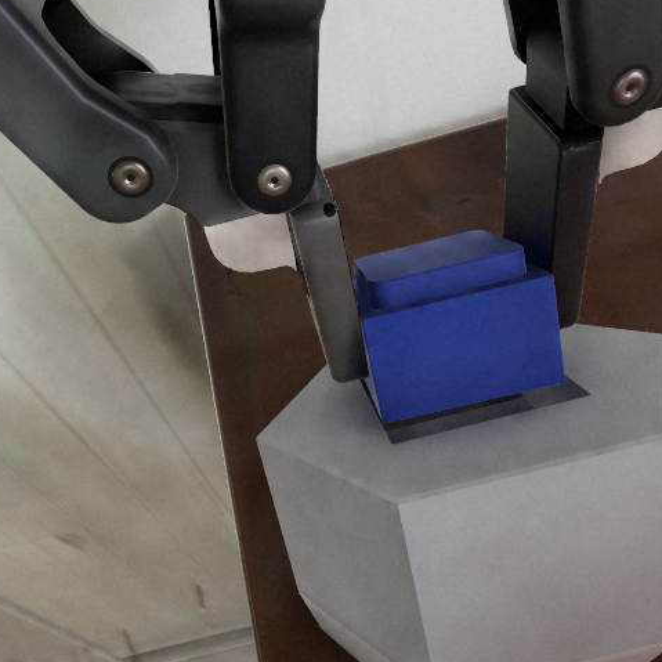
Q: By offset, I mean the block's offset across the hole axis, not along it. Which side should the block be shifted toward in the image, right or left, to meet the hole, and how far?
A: Right, 1.5 mm

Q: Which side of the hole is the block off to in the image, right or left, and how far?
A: Left, 1.5 mm

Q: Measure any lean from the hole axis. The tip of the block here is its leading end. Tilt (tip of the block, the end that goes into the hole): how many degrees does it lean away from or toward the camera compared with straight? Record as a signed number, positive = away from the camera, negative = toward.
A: -2°

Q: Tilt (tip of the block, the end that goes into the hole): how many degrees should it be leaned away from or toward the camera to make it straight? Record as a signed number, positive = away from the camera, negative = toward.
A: 2°

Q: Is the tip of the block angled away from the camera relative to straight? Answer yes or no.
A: no

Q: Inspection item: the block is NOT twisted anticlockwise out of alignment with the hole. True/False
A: True

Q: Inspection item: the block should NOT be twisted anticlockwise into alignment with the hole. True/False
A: False
